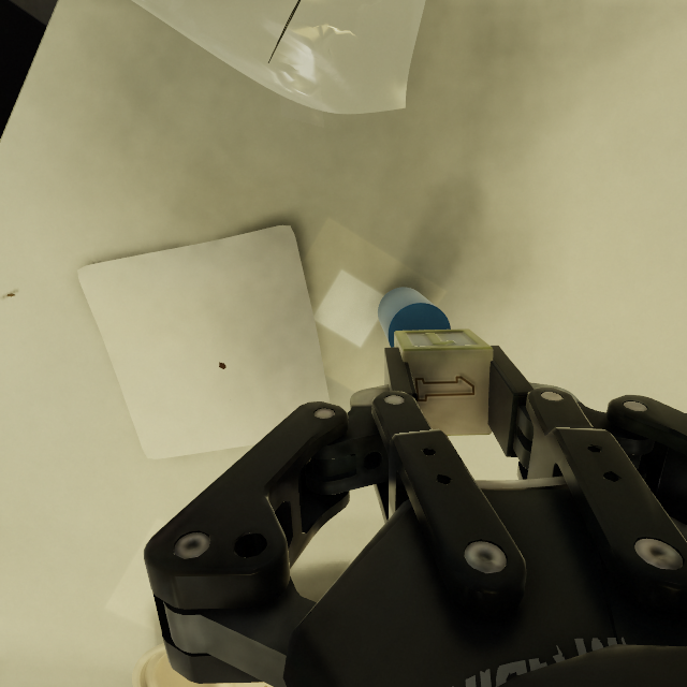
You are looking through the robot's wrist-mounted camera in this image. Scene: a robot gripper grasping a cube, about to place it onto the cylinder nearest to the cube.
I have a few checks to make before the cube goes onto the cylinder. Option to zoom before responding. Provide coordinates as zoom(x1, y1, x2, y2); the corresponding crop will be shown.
zoom(350, 280, 510, 440)
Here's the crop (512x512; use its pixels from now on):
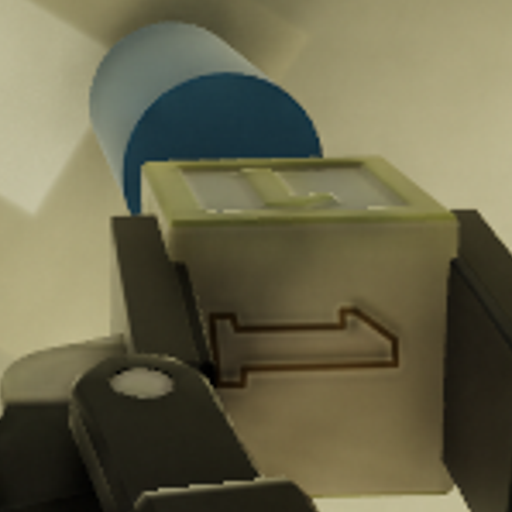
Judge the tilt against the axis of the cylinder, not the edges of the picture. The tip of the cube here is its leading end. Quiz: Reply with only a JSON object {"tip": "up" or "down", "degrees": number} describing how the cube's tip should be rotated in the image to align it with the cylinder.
{"tip": "up", "degrees": 2}
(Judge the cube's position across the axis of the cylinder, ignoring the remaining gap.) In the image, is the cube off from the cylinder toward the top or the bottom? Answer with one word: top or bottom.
bottom
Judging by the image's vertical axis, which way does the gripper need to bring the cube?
Up
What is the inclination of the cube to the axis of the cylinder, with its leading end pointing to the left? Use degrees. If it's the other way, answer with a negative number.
-1
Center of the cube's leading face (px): (263, 279)
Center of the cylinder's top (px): (223, 173)
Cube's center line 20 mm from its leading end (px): (296, 328)
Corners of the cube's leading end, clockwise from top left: (140, 161), (385, 149), (383, 395), (146, 405)
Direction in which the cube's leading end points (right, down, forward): [0.01, -0.21, 0.98]
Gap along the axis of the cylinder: 33.6 mm
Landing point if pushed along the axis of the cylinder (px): (218, 212)
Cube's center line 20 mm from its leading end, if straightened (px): (299, 332)
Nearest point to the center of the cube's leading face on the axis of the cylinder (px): (270, 234)
